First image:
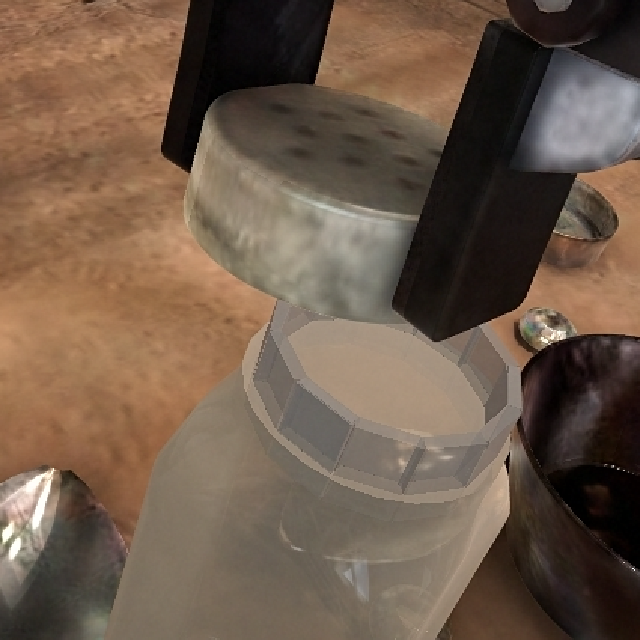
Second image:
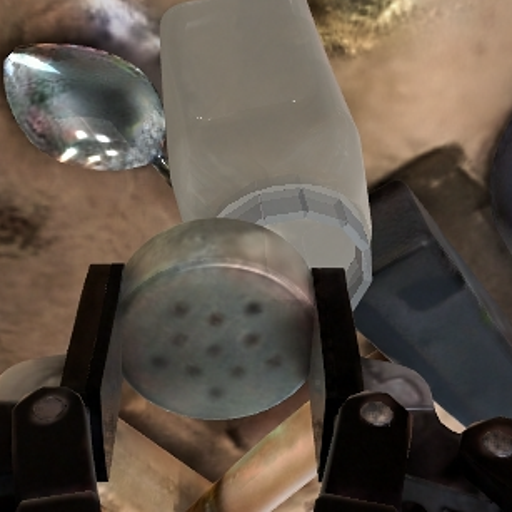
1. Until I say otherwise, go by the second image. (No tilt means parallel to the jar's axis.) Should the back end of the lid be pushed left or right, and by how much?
Right, 4.7°

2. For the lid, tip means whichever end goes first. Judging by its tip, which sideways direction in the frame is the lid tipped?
Right

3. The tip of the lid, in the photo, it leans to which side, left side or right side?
right

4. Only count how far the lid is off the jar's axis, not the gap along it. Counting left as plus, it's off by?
16.5 mm

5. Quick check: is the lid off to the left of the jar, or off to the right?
It's off to the left.

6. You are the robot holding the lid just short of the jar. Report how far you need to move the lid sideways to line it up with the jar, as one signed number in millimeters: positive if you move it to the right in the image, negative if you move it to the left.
+16.5 mm

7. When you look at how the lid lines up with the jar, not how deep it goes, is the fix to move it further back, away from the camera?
Yes

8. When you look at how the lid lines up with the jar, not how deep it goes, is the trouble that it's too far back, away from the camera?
No

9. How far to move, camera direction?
3.4 mm away from the camera.

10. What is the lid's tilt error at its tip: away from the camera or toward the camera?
The tip is off by 5.5° away from the camera.

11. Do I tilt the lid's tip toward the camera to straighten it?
Yes.

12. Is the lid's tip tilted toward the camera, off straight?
No.
